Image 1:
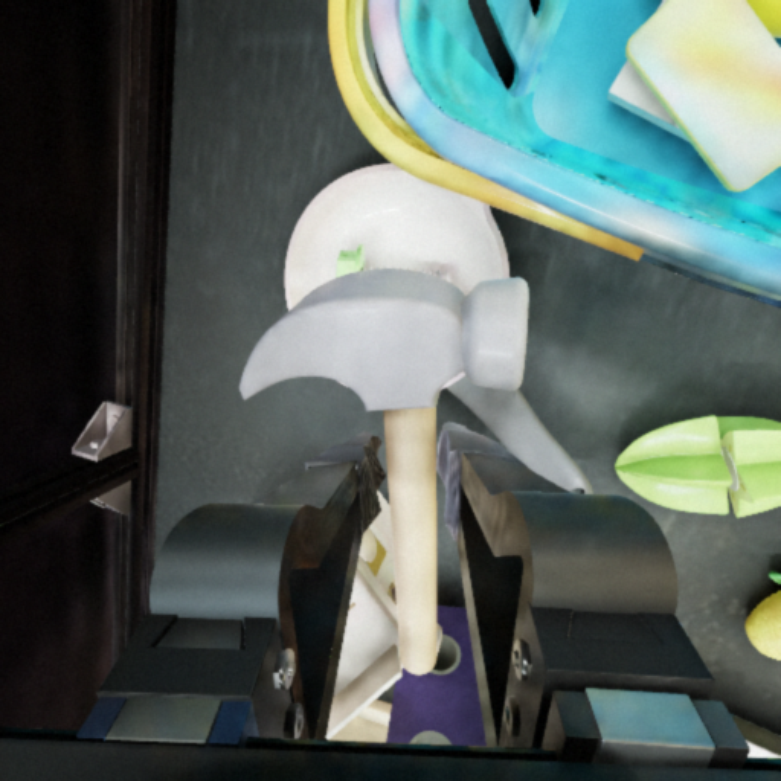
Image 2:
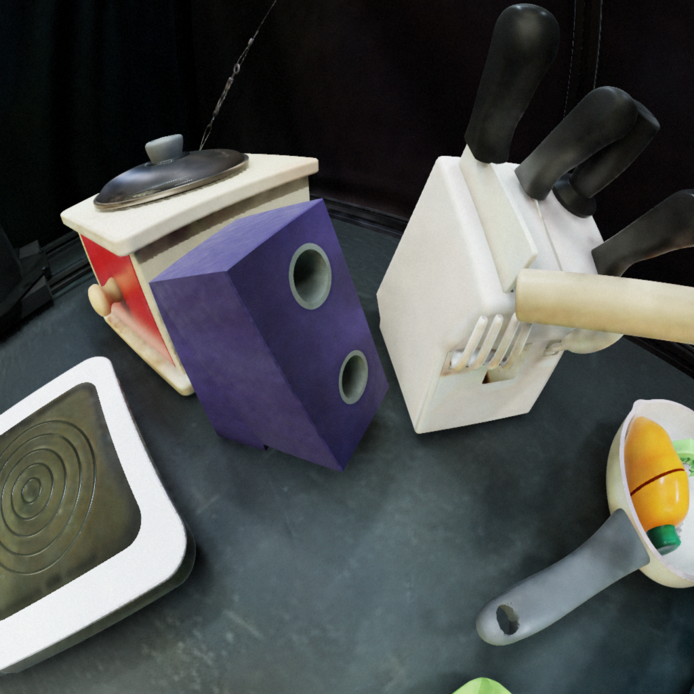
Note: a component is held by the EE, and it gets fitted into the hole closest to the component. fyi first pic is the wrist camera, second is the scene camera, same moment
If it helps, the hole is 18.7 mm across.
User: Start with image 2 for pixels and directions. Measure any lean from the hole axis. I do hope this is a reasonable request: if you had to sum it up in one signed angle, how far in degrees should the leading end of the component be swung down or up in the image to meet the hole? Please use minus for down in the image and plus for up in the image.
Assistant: -1.6°

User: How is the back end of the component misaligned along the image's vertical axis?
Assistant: Tilted down

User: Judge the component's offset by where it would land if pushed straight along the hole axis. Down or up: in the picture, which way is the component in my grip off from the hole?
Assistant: down

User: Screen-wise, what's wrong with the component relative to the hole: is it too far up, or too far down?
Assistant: It's too far down on the screen.

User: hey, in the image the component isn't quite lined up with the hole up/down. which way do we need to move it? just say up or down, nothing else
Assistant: up

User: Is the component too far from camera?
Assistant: Yes

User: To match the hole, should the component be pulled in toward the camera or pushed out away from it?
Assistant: Pulled in

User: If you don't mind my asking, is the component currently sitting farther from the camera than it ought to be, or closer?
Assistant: farther
